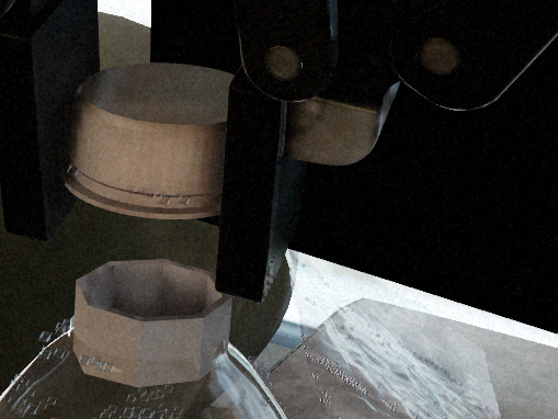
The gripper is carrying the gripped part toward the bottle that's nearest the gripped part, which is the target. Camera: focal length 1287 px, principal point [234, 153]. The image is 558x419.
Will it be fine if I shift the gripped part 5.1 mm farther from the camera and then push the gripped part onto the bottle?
Not yet. Tilt the gripped part's tail end 5° farther from the camera, pivoting on its bottom. Then make that move, and guide it straight on.

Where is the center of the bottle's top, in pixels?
[154, 288]

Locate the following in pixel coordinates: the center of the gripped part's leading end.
[163, 178]

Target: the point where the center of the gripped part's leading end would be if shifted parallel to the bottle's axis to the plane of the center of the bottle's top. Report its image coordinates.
[155, 302]

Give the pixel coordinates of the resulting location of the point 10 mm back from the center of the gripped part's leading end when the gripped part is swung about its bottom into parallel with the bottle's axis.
[167, 114]

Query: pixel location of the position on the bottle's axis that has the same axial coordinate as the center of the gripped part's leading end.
[162, 167]

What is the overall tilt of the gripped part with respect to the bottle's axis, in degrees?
5
